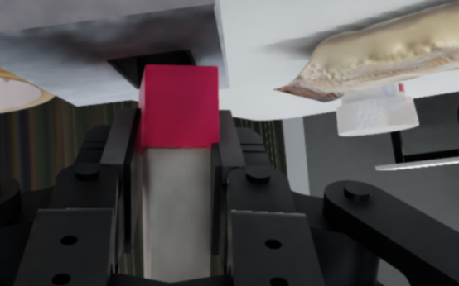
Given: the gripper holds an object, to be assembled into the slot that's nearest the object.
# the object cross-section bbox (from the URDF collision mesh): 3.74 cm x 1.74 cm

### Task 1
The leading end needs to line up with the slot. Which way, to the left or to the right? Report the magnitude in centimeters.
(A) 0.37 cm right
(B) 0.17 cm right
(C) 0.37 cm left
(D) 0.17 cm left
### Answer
C
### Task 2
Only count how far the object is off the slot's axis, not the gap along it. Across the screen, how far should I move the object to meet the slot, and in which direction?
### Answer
3.7 mm to the left
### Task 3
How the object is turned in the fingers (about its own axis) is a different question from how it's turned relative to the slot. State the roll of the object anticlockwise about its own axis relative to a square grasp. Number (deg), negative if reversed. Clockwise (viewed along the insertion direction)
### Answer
-6
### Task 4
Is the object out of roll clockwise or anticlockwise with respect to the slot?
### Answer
clockwise
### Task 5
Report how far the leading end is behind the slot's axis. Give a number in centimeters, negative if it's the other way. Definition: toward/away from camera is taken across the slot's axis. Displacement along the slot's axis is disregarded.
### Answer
-1.32
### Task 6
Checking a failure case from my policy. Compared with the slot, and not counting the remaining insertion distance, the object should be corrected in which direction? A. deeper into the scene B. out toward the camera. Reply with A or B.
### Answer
A
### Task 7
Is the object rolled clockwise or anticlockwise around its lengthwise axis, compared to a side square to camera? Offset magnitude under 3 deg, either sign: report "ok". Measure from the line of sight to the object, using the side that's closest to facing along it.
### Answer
clockwise
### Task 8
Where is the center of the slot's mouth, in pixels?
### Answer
x=160, y=72
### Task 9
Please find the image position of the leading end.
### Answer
x=174, y=81
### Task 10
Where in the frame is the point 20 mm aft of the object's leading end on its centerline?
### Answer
x=174, y=156
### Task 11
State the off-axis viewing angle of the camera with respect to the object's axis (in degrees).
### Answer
78
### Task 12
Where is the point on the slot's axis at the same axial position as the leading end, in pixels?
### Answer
x=162, y=91
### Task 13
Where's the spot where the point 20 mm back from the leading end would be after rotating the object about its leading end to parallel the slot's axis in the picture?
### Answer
x=181, y=155
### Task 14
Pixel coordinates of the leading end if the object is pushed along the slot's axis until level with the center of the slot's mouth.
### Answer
x=172, y=60
